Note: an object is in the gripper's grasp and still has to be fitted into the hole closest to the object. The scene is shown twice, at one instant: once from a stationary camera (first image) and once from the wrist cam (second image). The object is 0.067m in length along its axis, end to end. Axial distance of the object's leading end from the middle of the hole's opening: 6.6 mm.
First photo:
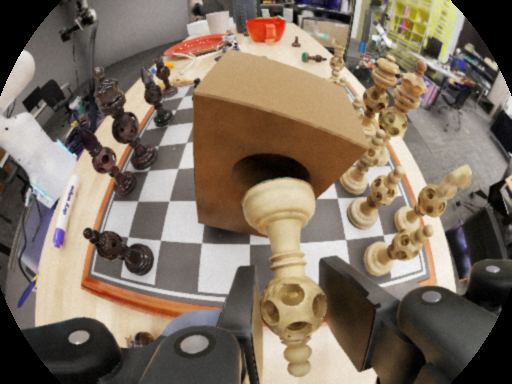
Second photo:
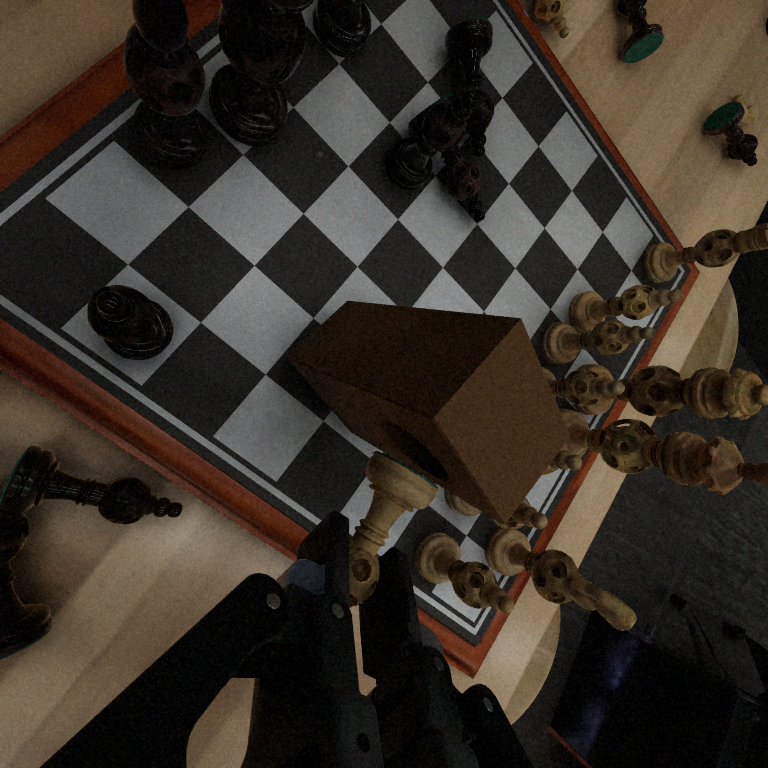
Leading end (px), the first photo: (277, 197)
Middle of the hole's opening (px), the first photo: (270, 181)
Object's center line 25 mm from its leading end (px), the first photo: (287, 258)
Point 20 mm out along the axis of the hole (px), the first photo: (265, 226)
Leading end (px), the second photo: (406, 469)
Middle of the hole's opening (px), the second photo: (413, 450)
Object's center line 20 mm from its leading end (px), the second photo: (380, 516)
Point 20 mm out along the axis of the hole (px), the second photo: (378, 490)
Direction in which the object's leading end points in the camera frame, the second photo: [0.50, -0.83, 0.25]
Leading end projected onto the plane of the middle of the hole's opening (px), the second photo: (417, 456)
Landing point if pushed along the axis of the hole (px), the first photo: (278, 184)
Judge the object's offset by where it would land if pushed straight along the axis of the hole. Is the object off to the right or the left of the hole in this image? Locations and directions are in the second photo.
The right
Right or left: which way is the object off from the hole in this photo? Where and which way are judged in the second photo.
It's off to the right.
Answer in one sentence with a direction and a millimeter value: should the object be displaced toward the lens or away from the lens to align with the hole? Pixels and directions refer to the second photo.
It should be displaced 3.4 mm toward the lens.
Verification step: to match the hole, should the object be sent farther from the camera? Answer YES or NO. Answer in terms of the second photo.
NO
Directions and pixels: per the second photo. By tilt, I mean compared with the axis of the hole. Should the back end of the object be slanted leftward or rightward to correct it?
It should be slanted leftward.
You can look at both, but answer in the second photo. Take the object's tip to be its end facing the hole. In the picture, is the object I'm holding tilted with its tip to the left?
Yes
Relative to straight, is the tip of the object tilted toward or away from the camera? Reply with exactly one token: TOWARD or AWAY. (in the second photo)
TOWARD
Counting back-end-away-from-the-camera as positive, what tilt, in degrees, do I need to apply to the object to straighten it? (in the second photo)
-4 degrees
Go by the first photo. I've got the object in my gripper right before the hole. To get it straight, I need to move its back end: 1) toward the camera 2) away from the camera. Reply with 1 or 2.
2
